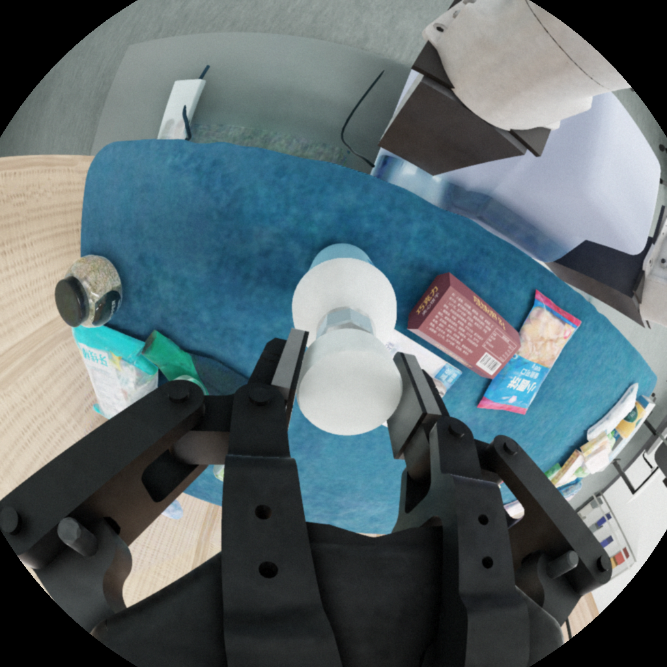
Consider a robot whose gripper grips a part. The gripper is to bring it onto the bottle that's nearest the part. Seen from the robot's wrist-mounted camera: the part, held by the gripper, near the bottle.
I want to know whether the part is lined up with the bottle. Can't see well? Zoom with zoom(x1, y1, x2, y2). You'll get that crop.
zoom(260, 250, 460, 450)
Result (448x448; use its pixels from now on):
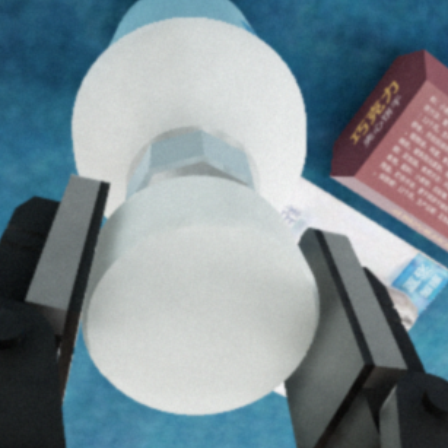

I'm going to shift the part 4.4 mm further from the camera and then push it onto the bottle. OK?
No. Swing the part's back end 3° to the left and 6° further from the camera, pivoting on its leading end. Then make that move, and slide it straight on.
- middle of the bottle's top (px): [194, 219]
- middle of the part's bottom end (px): [194, 273]
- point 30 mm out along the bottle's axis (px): [198, 306]
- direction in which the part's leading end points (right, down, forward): [-0.03, -0.35, 0.93]
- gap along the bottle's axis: 26.5 mm
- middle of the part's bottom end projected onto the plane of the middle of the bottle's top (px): [191, 201]
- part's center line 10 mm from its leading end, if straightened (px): [195, 309]
